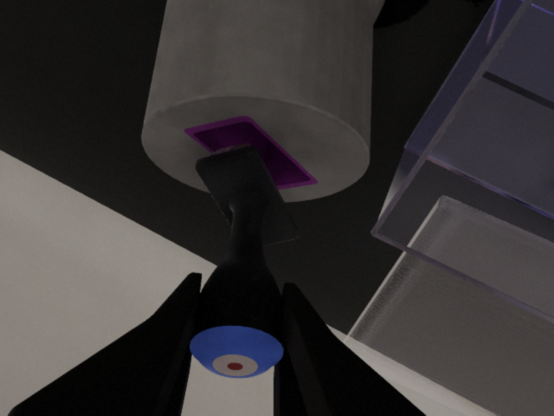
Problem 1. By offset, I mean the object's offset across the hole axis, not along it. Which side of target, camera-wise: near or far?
Far.

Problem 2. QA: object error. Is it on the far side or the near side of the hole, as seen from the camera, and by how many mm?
Far side, 3.6 mm

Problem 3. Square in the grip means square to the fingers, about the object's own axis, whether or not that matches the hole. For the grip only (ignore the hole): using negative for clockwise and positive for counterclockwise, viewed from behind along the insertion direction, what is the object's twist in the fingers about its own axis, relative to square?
28°

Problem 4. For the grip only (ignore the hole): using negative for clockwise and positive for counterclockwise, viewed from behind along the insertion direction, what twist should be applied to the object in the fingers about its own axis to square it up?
-28°

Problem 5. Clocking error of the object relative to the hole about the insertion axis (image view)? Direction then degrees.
CW 8 deg

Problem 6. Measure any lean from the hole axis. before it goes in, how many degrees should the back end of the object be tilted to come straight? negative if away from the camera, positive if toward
-20°
